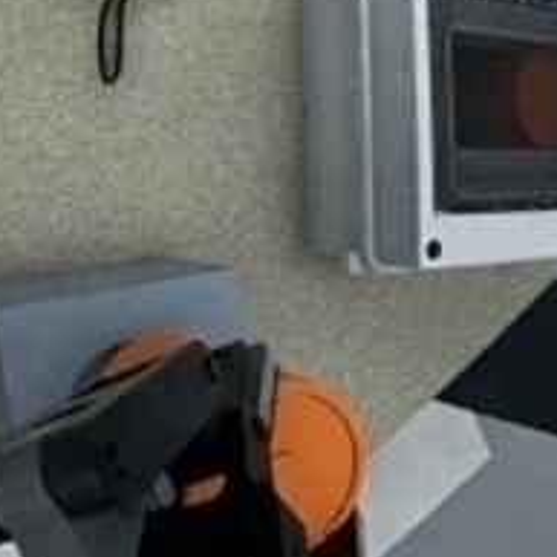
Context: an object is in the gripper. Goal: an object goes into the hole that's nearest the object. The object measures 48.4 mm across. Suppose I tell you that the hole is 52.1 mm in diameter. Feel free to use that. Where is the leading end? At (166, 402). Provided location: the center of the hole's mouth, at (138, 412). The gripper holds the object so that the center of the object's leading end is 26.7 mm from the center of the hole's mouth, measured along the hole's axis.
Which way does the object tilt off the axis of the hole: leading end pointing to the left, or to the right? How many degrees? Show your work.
Leading end at (166, 402)
50 mm back along its center line: (229, 443)
If it were straight, that would be at (233, 442)
The difference has a component of 3.3 px to the left
At about 3.35 px/mm, that's 3.3 / 3.35 = 1.0 mm
Its rear end leans asin(1.0 / 50) = 1° that way, so its leading end points to the right
=> right, 1°
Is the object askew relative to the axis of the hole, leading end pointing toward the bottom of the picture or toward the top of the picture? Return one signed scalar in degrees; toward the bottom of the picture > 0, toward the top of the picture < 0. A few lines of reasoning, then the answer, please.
Leading end at (166, 402)
50 mm back along its center line: (229, 443)
If it were straight, that would be at (233, 442)
The difference has a component of 0.2 px toward the bottom of the picture
At about 3.45 px/mm, that's 0.2 / 3.45 = 0.1 mm
Its rear end leans asin(0.1 / 50) = 0° that way
=> 0
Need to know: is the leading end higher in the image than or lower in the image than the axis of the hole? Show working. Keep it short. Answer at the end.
Leading end at (166, 402), hole at (138, 412)
Gap along the axis ≈ 26.7 mm
Pushed straight in, it lands at (139, 385)
Its miss has a component of 26.6 px toward the top of the picture
Scale that way ≈ 2.69 px/mm
Offset = 26.6 / 2.69 = 9.9 mm
=> higher
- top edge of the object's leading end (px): (165, 330)
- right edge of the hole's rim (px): (206, 405)
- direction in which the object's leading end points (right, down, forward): [-0.44, 0.04, 0.90]
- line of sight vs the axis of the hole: 24°
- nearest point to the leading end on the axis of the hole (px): (165, 431)
